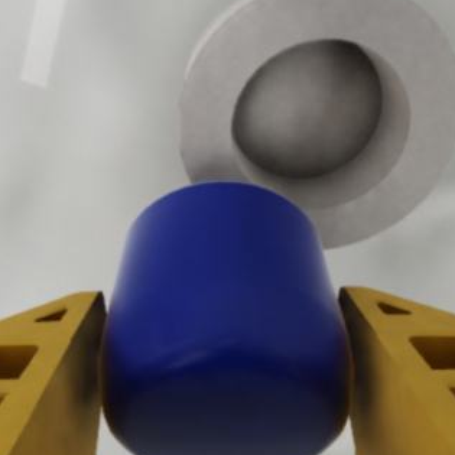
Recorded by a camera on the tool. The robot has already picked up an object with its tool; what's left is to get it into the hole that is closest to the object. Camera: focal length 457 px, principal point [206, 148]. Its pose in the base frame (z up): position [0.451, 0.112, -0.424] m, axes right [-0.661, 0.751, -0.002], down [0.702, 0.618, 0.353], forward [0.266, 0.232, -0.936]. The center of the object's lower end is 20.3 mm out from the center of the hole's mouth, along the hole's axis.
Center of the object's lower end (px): [221, 254]
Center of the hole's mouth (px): [320, 129]
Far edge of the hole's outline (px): [339, 205]
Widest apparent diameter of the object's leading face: 192 px
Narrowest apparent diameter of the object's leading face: 140 px
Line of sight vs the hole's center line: 23°
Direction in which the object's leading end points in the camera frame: [0.01, -0.53, 0.85]
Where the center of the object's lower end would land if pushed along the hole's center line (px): [219, 211]
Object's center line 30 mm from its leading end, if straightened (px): [226, 358]
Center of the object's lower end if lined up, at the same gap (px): [342, 160]
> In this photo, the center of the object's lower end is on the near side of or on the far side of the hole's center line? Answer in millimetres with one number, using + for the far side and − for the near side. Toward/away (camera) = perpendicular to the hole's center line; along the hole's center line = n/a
14
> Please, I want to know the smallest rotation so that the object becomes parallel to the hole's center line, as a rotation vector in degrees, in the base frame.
[7, -9, 0]
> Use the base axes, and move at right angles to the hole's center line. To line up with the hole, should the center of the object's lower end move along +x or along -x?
-x
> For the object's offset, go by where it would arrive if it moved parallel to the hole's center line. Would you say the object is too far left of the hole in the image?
Yes
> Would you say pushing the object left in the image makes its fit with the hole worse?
Yes
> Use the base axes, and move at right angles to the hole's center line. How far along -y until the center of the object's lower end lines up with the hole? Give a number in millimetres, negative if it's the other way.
-4
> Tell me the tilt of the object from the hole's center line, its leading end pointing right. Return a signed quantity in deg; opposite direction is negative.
4
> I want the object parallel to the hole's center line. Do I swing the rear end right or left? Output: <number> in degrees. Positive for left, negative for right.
-4
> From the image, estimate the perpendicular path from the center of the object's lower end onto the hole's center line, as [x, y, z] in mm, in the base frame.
[-33.7, 3.6, 0.0]
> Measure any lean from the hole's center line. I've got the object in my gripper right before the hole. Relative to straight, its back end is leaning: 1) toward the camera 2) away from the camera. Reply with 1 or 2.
2
